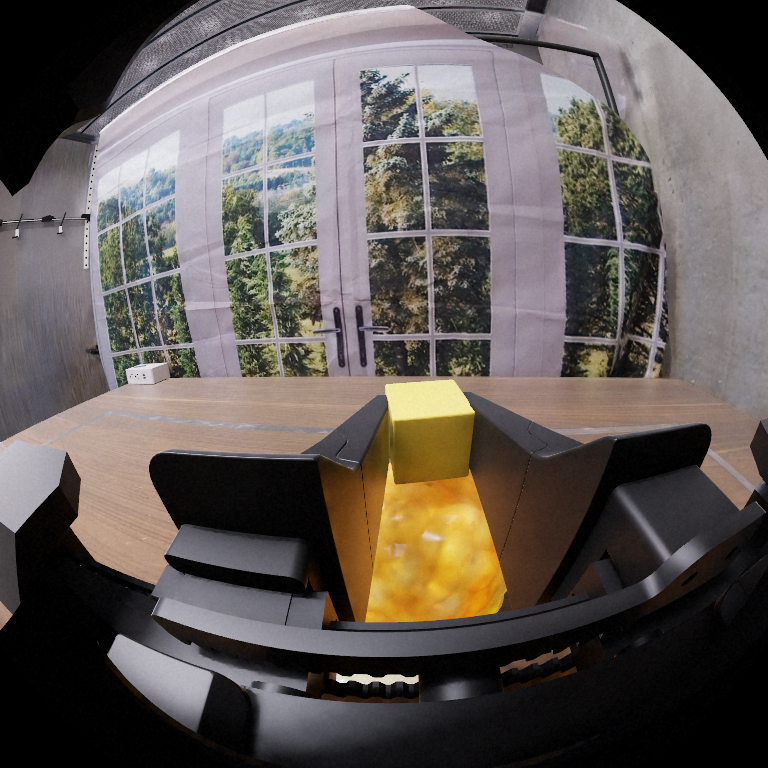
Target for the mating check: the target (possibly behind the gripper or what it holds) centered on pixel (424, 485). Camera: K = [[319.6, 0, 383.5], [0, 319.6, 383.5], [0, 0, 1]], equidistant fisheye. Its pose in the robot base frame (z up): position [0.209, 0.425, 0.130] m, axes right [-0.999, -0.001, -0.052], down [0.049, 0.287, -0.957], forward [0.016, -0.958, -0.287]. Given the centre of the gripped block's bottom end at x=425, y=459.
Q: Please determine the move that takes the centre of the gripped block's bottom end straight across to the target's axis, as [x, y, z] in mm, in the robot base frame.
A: [0.4, 2.8, 0.0]

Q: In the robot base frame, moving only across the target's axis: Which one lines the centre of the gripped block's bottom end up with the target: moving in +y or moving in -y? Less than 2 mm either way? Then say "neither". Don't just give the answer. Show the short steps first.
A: Move right ≈ -0.1 mm, along [-0.99, 0.12, 0.00]
Move away from the camera ≈ -2.8 mm, along [-0.12, -0.99, 0.00]
y: -0.1 × 0.12 + -2.8 × -0.99 = 2.8 mm
Answer: +y

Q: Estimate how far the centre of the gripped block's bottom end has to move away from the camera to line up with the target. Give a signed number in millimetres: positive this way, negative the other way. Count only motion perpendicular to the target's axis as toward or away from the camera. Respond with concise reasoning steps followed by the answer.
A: Lower end at x=425, y=459, target at x=424, y=485
Gap along the axis ≈ 9.4 mm
Pushed straight on, it lands at x=425, y=481
Its miss has a component of 4.4 px away from the camera
Scale that way ≈ 1.55 px/mm
Offset = 4.4 / 1.55 = 2.8 mm
Answer: -2.8

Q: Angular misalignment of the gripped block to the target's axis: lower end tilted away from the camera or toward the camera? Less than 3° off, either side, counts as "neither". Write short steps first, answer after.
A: If it were straight, the gripped block would be seen about 60° from end-on
It's seen about 53° from end-on
Its back end leans 60 - 53 = 7° toward the camera, so its lower end points away from the camera
Answer: Away

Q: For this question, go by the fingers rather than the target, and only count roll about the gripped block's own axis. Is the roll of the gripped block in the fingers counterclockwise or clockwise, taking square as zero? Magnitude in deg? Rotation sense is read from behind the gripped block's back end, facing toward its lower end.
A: 5° counterclockwise

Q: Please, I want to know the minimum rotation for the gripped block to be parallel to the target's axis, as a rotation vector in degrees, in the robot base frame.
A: [7, 1, 0]

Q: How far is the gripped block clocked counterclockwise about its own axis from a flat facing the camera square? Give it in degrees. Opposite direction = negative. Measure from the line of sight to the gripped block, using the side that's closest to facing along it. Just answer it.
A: 12
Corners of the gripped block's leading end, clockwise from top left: x=387, y=442, x=450, y=437, x=468, y=477, x=394, y=485
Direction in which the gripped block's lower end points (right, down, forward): [0.04, 0.91, 0.40]
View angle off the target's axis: 55°
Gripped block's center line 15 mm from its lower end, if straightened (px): x=425, y=420
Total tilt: 7°
